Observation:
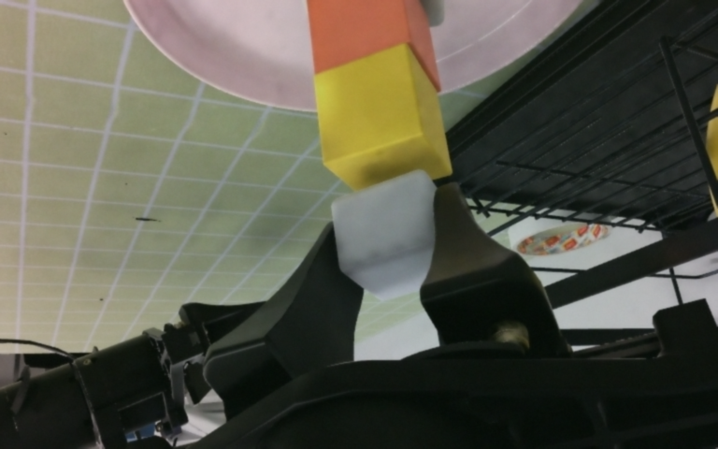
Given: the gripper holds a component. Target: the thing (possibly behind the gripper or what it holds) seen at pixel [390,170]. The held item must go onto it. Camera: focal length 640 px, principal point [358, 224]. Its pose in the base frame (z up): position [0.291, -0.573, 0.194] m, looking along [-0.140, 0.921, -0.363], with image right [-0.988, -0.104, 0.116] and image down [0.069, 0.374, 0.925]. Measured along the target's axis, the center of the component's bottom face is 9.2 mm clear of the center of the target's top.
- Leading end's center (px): [393, 203]
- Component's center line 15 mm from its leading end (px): [401, 242]
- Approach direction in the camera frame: [-0.12, -0.92, 0.36]
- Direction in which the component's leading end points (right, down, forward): [-0.14, -0.87, 0.47]
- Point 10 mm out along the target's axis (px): [394, 198]
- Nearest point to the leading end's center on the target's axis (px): [394, 195]
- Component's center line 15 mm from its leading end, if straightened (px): [400, 245]
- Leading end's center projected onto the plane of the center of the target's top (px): [390, 178]
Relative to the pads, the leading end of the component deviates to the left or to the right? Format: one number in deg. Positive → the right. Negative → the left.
0
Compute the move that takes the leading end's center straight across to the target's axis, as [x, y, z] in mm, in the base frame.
[0.8, -6.0, 0.0]
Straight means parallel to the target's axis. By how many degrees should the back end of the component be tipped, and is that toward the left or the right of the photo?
2°, toward the left.
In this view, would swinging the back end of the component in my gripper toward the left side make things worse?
No
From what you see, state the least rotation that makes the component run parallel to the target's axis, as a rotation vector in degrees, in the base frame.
[-7, 0, 0]
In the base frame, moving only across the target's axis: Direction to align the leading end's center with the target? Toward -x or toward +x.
+x
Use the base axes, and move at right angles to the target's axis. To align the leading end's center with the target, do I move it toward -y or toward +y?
-y
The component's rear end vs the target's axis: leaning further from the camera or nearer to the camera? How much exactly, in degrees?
6° nearer
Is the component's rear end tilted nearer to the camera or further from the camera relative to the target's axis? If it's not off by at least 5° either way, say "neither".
Nearer
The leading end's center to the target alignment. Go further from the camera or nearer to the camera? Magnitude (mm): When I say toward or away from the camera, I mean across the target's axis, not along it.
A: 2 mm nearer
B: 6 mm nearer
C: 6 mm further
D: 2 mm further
B
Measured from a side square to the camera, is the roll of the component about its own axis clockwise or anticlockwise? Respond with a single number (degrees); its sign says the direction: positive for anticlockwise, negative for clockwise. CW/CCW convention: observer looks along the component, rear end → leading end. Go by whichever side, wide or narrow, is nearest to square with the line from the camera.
16
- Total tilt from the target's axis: 7°
